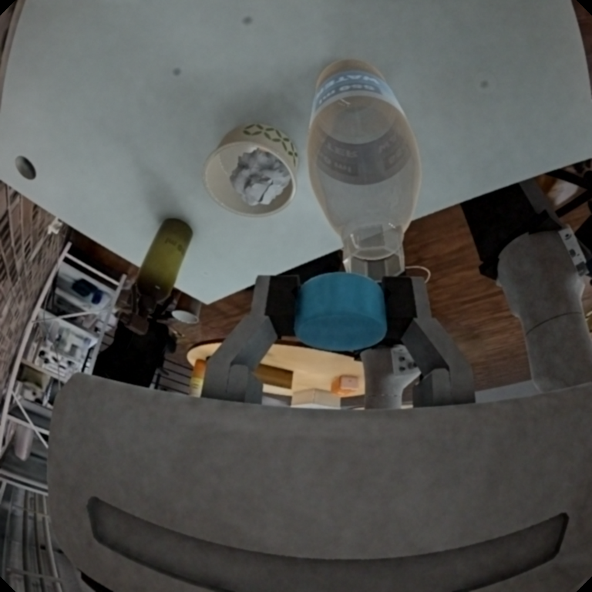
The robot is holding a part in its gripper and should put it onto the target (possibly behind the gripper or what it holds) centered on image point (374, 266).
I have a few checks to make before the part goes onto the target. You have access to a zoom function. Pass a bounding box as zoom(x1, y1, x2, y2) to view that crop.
zoom(230, 130, 460, 360)
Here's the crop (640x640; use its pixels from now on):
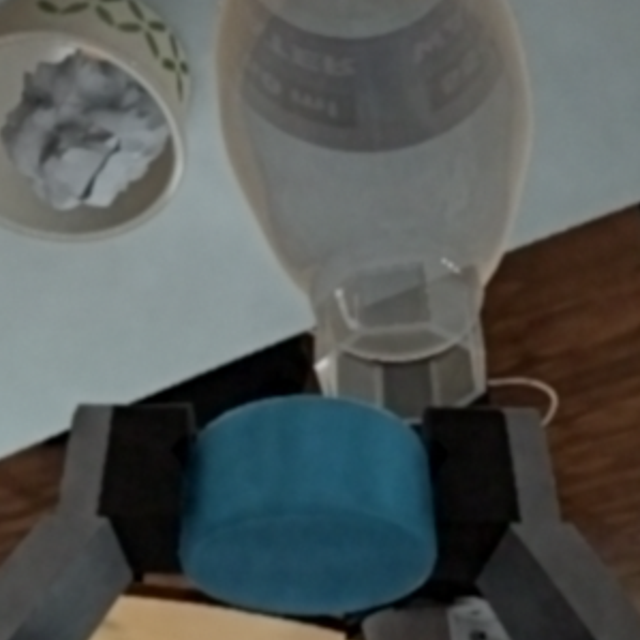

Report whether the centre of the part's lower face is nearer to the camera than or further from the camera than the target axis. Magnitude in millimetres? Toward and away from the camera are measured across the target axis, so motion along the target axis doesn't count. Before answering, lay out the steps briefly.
Leading end at (307, 464), target at (402, 378)
Gap along the axis ≈ 16.4 mm
Pushed straight on, it lands at (309, 362)
Its miss has a component of 18.8 px nearer to the camera
Scale that way ≈ 4.27 px/mm
Offset = 18.8 / 4.27 = 4.4 mm
Answer: 4.4 mm nearer

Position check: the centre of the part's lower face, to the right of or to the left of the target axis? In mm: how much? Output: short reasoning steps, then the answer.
Leading end at (307, 464), target at (402, 378)
Gap along the axis ≈ 16.4 mm
Pushed straight on, it lands at (309, 362)
Its miss has a component of 92.4 px to the left
Scale that way ≈ 7.03 px/mm
Offset = 92.4 / 7.03 = 13.1 mm
Answer: 13.1 mm left

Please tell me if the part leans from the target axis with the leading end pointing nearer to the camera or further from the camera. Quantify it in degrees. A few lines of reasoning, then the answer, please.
If it were straight, the part would be seen about 60° from end-on
It's seen about 58° from end-on
Its rear end leans 60 - 58 = 2° nearer to the camera, so its leading end points further from the camera
Answer: 2 degrees further
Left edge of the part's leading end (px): (189, 469)
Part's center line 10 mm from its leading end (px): (307, 534)
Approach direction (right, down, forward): [0.10, -0.86, 0.49]
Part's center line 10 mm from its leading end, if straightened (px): (305, 535)
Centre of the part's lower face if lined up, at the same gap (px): (407, 480)
